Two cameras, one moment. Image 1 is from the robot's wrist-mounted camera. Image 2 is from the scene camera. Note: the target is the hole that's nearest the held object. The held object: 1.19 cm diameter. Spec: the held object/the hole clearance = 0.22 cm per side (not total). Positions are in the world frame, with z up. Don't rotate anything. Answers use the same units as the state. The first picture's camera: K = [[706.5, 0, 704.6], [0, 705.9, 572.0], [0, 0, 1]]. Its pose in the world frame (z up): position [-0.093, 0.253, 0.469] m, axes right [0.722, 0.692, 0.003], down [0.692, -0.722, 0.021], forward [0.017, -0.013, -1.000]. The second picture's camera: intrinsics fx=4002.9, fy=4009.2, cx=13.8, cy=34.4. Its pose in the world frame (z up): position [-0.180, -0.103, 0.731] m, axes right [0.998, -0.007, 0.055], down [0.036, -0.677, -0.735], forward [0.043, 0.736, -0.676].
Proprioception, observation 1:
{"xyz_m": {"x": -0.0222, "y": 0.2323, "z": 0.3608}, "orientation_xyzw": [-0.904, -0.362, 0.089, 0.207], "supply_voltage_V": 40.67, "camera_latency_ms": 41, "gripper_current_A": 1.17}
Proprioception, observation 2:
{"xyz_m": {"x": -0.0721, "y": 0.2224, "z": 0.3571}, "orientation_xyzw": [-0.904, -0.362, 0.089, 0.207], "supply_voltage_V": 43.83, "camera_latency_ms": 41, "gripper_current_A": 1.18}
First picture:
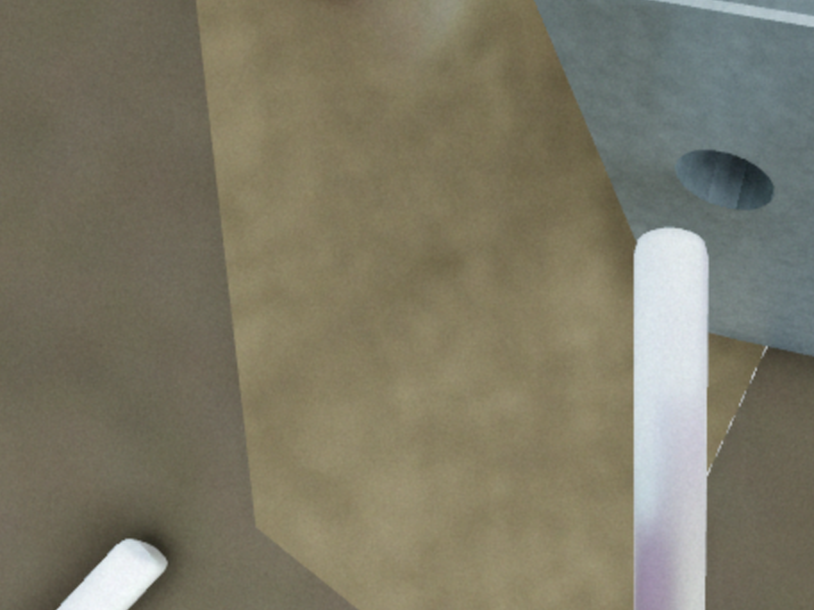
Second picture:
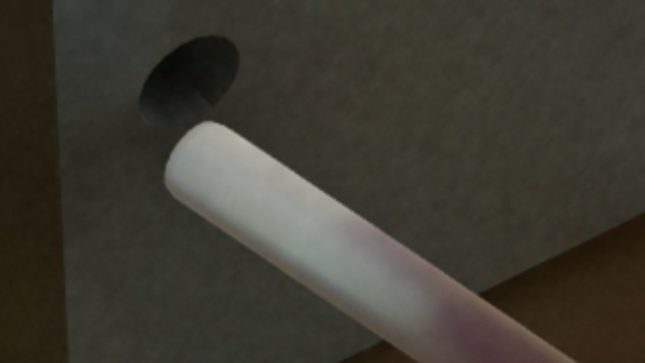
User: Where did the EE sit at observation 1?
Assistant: {"x": -0.0222, "y": 0.2323, "z": 0.3608}
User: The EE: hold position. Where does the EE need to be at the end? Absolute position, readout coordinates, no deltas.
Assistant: {"x": -0.0721, "y": 0.2224, "z": 0.3571}
